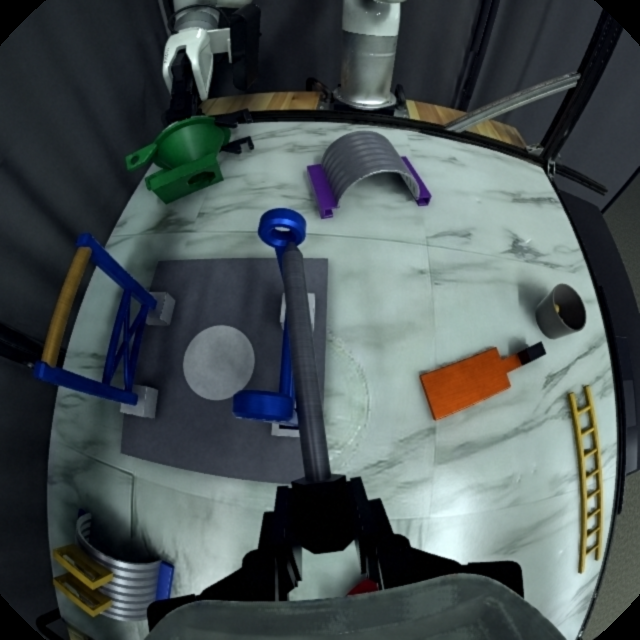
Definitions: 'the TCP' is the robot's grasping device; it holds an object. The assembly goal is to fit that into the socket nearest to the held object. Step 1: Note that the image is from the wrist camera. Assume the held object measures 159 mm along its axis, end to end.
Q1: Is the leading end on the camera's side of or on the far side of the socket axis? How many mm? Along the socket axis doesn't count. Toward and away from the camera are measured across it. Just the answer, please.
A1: far side, 1.7 mm
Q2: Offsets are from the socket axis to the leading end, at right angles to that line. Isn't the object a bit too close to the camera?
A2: No
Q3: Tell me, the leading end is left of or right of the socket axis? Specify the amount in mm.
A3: right, 6.1 mm
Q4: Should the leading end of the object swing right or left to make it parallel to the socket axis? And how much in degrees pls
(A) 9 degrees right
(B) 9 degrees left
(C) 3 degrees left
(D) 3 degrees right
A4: A
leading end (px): (291, 243)
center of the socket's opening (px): (281, 237)
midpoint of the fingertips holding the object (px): (322, 503)
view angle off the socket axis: 52 degrees
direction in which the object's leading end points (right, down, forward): [-0.13, -0.93, 0.35]
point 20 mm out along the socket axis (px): (277, 266)
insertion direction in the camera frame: [0.04, -0.93, 0.37]
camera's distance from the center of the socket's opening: 17.0 cm
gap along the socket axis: 2.5 mm
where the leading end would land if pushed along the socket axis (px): (291, 239)
